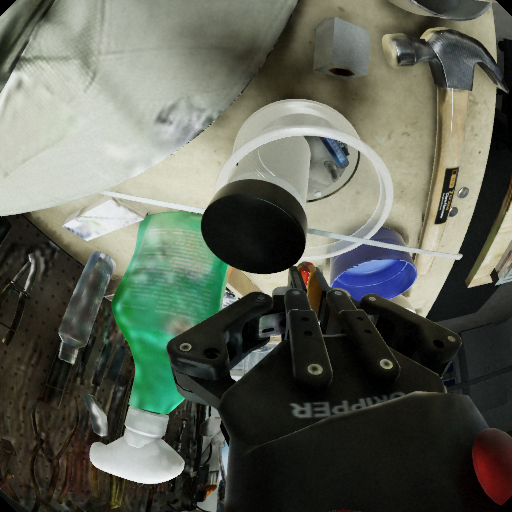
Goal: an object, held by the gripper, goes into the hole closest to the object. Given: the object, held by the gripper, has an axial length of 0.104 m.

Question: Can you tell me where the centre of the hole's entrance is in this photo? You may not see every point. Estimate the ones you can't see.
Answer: [341, 72]
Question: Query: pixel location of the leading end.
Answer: [307, 265]
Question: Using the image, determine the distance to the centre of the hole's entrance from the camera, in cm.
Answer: 15.1 cm
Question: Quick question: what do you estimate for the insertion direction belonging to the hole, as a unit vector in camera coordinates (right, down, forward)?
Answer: [0.09, -0.89, -0.45]
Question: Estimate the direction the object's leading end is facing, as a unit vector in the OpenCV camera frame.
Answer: [0.04, -0.82, -0.57]
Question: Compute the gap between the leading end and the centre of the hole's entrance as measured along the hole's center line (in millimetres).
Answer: 121.0 mm
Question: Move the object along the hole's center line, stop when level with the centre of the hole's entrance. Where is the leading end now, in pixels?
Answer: [337, 70]
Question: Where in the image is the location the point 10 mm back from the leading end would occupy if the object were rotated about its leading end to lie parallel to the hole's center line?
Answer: [304, 278]
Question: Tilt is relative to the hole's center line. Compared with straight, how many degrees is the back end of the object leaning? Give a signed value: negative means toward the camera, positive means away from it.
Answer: +8°
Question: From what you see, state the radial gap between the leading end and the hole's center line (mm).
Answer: 3.6 mm
